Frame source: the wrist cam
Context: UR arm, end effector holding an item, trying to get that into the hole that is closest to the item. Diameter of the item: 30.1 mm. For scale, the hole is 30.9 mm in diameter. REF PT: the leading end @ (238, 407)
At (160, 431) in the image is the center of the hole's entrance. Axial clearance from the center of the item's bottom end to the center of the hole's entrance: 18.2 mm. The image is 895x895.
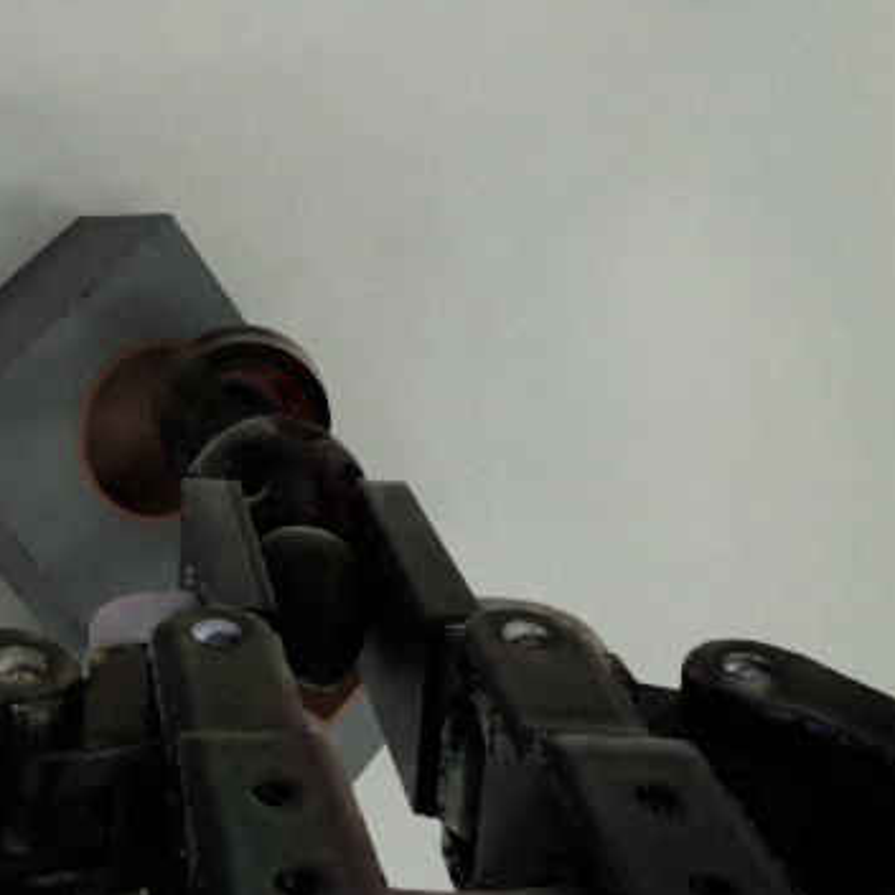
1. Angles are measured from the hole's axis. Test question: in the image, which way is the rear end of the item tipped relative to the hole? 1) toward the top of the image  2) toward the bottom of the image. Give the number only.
2

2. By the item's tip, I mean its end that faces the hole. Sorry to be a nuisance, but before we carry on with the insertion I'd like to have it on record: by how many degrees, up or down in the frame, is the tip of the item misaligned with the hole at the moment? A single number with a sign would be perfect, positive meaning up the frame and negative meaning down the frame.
+17°

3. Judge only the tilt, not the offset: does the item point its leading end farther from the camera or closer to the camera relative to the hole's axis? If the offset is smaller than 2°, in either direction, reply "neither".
Farther

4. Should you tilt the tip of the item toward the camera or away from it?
toward

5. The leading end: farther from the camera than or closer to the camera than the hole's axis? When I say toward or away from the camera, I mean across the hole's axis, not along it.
Farther

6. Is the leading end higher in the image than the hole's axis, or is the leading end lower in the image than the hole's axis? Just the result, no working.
Higher

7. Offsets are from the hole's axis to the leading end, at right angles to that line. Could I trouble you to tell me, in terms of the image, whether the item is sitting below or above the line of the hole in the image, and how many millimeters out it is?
Above, 7.3 mm
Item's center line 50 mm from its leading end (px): (285, 523)
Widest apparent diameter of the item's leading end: 175 px
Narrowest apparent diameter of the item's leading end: 166 px
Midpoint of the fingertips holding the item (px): (287, 557)
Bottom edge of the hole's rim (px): (140, 515)
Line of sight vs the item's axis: 19°
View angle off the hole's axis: 30°
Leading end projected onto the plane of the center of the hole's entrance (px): (185, 396)
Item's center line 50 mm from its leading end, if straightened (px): (434, 449)
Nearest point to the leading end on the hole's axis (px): (212, 445)
